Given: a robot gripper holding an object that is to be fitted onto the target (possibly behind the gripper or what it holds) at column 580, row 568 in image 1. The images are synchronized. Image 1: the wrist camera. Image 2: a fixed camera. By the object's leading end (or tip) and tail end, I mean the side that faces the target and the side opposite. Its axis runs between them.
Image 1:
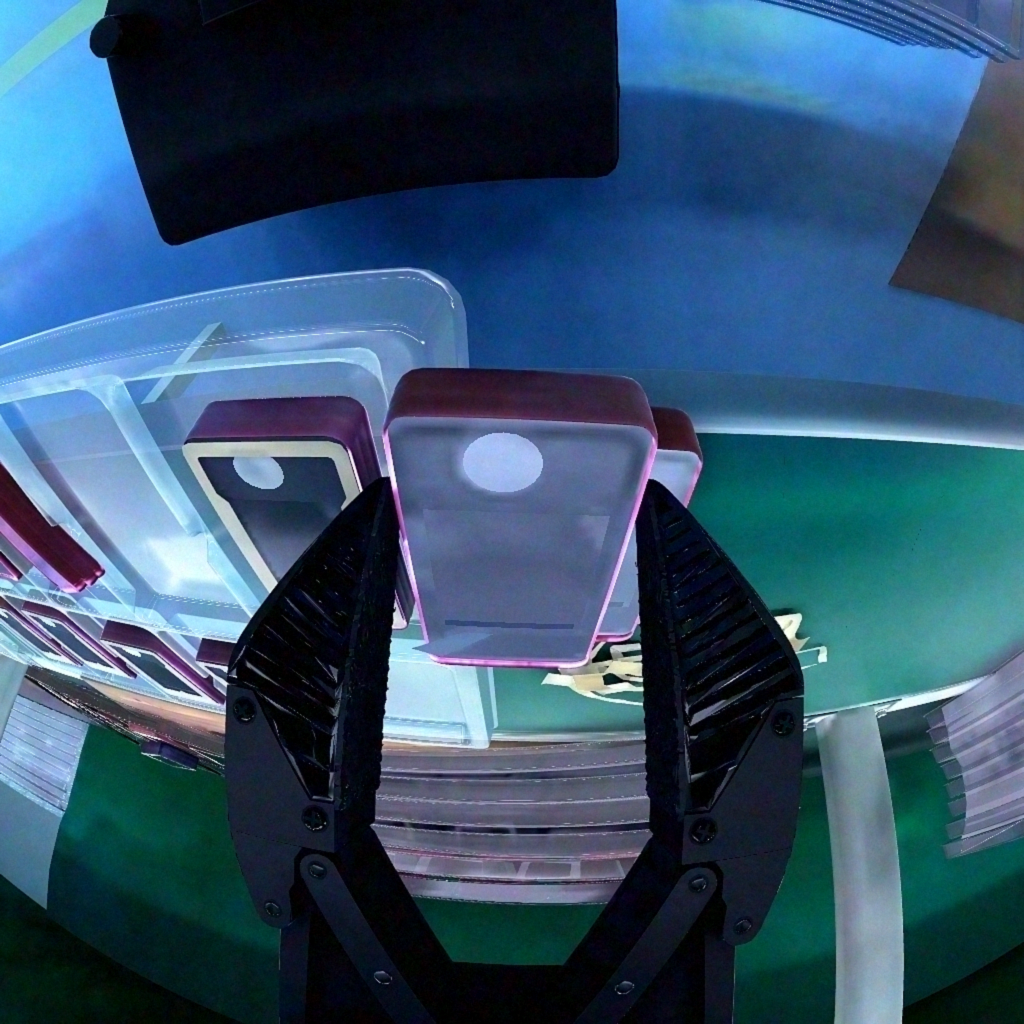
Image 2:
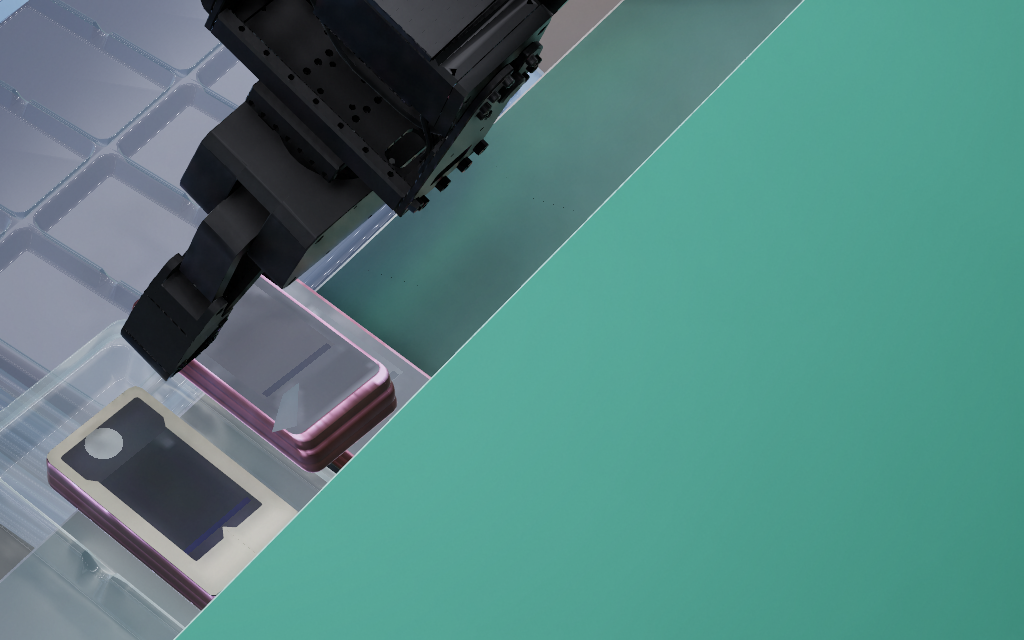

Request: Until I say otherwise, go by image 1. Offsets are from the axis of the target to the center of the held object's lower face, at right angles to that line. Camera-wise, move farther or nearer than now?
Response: Farther
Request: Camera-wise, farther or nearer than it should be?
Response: Nearer
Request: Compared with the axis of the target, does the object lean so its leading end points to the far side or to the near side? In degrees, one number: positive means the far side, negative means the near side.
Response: 2.1
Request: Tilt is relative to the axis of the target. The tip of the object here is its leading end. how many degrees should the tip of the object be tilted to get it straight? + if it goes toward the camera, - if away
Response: +2.1°
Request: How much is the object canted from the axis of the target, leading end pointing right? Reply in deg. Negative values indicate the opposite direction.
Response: -1.1
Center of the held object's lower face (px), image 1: [513, 538]
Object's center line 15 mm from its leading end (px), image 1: [512, 583]
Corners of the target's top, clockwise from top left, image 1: [494, 438], [715, 453], [627, 642], [493, 638]
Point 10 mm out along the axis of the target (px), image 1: [581, 597]
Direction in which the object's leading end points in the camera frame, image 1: [0.02, -0.74, 0.68]
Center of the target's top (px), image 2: [329, 368]
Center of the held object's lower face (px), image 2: [264, 369]
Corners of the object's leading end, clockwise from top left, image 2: [127, 333], [218, 266], [403, 405], [312, 478]
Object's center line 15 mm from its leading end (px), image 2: [263, 345]
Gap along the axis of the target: 2.5 mm
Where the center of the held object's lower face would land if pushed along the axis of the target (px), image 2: [264, 373]
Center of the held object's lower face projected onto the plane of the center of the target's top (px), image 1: [514, 531]
